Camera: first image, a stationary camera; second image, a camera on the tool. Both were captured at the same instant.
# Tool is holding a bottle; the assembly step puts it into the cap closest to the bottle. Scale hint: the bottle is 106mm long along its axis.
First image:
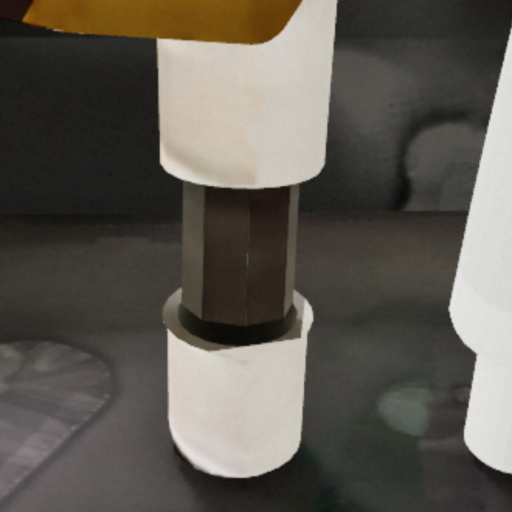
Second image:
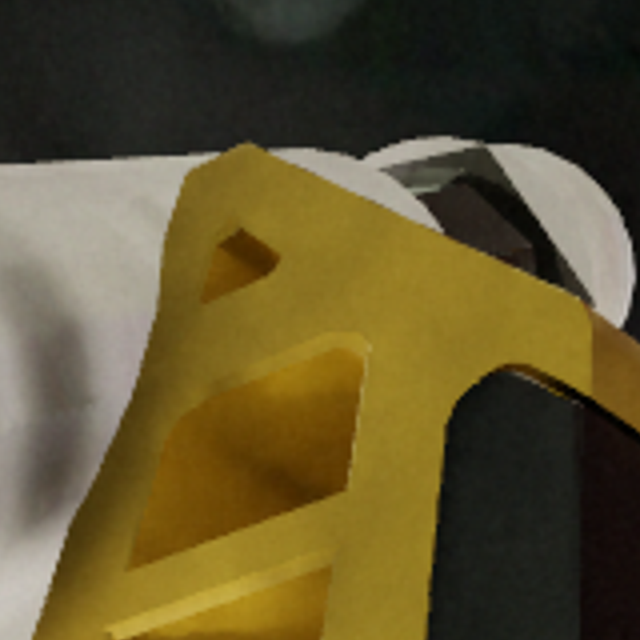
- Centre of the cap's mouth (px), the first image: [237, 313]
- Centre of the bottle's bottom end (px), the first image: [237, 303]
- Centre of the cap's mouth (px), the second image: [441, 291]
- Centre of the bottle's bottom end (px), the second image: [435, 292]
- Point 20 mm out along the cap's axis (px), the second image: [371, 308]
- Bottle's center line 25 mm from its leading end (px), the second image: [292, 336]
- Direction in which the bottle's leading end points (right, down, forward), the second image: [0.50, -0.03, 0.86]
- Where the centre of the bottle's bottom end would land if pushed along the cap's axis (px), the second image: [440, 291]
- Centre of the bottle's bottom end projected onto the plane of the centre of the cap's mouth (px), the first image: [237, 313]

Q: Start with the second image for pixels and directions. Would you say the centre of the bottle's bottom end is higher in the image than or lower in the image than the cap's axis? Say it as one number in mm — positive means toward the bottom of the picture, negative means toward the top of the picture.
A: 0.0

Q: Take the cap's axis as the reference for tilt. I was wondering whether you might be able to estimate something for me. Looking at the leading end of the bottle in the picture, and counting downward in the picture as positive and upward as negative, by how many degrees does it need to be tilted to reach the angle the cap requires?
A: +3°

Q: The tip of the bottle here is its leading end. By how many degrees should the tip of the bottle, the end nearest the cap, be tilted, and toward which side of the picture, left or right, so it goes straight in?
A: 8° to the left

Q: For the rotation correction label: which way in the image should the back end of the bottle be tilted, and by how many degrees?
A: Right, 8°

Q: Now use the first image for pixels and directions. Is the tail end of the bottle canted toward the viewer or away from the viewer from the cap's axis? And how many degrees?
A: 9 degrees away

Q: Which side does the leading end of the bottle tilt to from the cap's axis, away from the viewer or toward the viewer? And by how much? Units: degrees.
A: 9 degrees toward
